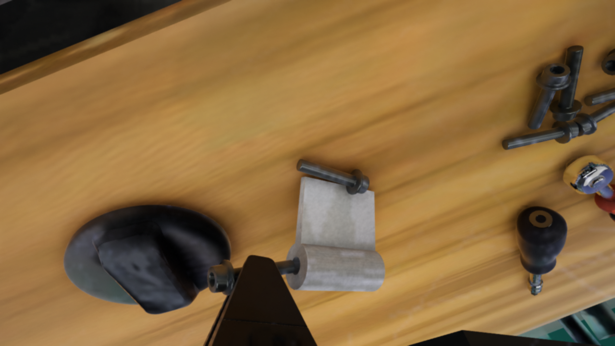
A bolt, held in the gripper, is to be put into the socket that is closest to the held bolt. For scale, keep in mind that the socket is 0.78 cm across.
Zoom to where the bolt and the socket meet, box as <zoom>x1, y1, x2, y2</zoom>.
<zoom>240, 210, 340, 310</zoom>
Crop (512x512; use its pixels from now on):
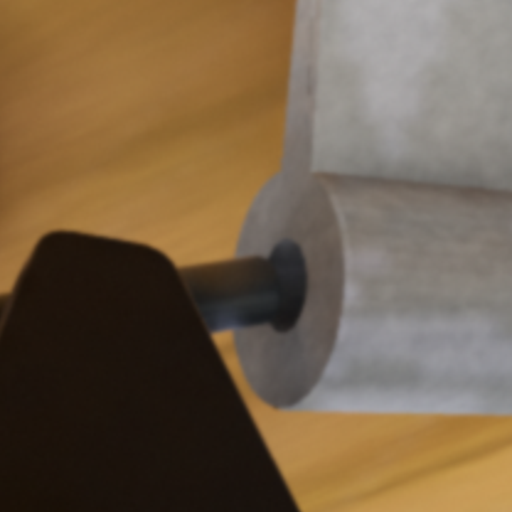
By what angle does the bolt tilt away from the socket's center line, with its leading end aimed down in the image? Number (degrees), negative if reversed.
-10
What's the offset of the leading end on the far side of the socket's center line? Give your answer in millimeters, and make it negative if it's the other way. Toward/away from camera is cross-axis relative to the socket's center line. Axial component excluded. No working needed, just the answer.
-0.1
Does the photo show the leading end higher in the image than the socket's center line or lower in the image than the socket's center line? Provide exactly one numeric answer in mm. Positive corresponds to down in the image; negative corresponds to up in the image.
0.4
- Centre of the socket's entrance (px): (284,285)
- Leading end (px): (263,288)
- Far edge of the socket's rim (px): (262,284)
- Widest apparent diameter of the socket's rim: 94 px
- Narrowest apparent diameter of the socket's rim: 44 px
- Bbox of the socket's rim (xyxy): [262, 238, 307, 333]
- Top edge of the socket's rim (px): (287,238)
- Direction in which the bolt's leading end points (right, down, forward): [0.78, 0.04, 0.62]
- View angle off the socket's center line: 61 degrees
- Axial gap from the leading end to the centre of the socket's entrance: 2.1 mm
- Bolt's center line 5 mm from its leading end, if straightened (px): (211,285)
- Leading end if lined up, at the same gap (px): (263,284)
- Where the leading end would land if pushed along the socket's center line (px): (284,289)
